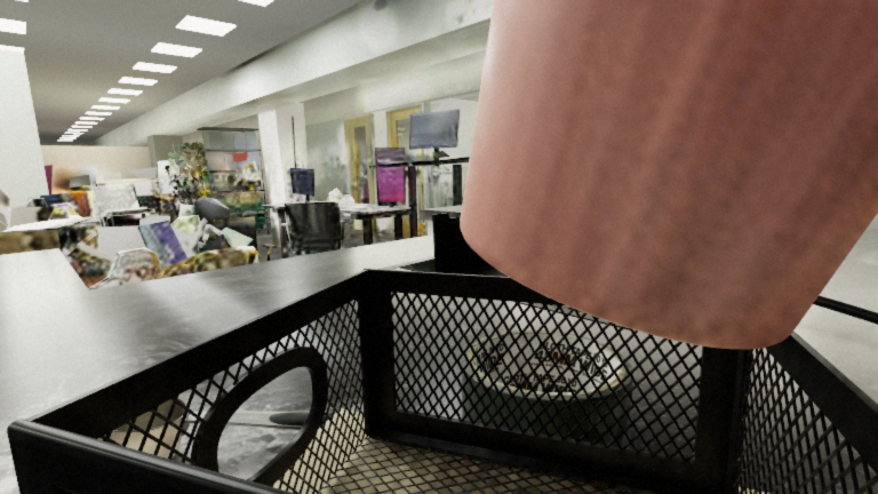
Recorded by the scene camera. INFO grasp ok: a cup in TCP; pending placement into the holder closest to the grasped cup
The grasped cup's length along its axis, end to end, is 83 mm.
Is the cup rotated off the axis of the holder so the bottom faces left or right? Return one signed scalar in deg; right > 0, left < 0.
-16
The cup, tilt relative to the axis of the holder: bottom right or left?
Left
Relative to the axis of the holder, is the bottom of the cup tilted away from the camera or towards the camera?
Away
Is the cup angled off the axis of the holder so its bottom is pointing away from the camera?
Yes
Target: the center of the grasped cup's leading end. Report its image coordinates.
(603, 272)
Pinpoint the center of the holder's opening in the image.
(492, 338)
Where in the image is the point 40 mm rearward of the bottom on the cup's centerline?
(687, 45)
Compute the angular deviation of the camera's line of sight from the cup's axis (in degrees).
76°
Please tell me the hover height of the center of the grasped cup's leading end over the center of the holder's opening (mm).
13 mm
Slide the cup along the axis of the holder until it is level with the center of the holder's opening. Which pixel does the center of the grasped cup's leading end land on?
(600, 337)
